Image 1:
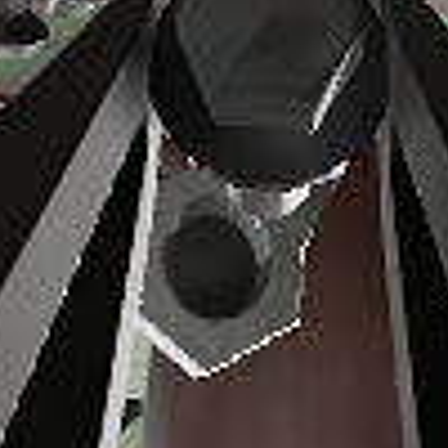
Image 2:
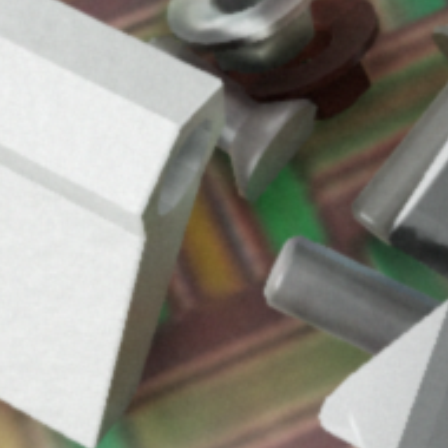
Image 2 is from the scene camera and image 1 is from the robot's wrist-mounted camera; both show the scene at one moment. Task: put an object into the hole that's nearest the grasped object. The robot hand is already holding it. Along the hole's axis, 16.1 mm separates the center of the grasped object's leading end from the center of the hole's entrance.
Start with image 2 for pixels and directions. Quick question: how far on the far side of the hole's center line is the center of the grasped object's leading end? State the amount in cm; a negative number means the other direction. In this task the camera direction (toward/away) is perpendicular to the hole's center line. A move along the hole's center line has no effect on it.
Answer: 0.52
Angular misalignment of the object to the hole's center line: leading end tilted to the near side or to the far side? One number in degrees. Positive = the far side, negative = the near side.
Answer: -15
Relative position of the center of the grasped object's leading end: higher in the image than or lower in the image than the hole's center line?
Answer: Lower
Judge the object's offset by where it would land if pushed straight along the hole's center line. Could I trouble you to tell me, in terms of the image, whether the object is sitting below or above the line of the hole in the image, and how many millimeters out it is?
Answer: Below, 6.2 mm
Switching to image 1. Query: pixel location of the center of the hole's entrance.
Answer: (218, 254)
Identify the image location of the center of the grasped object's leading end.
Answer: (267, 176)
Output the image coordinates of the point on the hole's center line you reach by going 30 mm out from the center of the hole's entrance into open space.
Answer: (236, 224)
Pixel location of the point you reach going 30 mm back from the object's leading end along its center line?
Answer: (269, 46)
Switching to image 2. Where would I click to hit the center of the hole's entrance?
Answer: (185, 167)
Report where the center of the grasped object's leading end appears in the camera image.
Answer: (276, 266)
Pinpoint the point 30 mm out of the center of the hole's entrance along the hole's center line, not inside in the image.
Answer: (386, 268)
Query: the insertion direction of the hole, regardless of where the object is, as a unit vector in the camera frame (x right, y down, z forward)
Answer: [-0.88, -0.41, 0.25]
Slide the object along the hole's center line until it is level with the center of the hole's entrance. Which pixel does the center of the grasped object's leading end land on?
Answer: (172, 212)
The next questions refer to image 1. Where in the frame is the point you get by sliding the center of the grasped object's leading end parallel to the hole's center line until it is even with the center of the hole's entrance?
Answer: (254, 197)
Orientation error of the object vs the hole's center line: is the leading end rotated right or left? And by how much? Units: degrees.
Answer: Right, 5°
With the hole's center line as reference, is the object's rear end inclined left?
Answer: Yes
